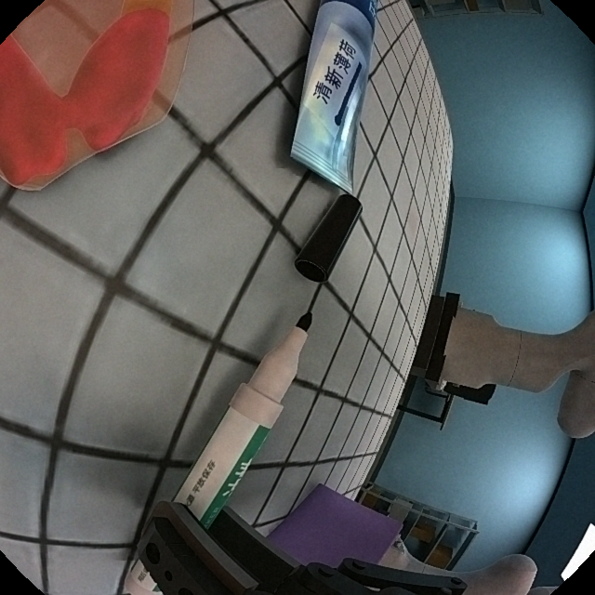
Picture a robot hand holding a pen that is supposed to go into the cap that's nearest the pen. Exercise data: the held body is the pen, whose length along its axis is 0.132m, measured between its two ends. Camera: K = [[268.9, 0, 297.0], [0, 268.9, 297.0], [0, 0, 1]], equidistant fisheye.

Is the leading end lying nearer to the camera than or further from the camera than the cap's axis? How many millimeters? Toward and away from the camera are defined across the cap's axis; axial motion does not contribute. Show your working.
Leading end at (310, 313), cap at (310, 271)
Gap along the axis ≈ 17.6 mm
Pushed straight in, it lands at (331, 273)
Its miss has a component of 8.9 px nearer to the camera
Scale that way ≈ 1.26 px/mm
Offset = 8.9 / 1.26 = 7.1 mm
Final answer: Nearer, 7.1 mm
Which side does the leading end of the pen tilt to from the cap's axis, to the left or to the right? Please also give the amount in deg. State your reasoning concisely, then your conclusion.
Leading end at (310, 313)
50 mm back along its center line: (233, 443)
If it were straight, that would be at (235, 445)
The difference has a component of 2.5 px to the left
At about 3.22 px/mm, that's 2.5 / 3.22 = 0.8 mm
Its back end leans asin(0.8 / 50) = 1° that way, so its leading end points to the right
Final answer: Right, 1°
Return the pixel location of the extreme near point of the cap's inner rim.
(313, 264)
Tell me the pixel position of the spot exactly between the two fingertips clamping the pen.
(194, 535)
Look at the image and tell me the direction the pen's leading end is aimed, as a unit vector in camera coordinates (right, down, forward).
[0.48, -0.80, 0.35]
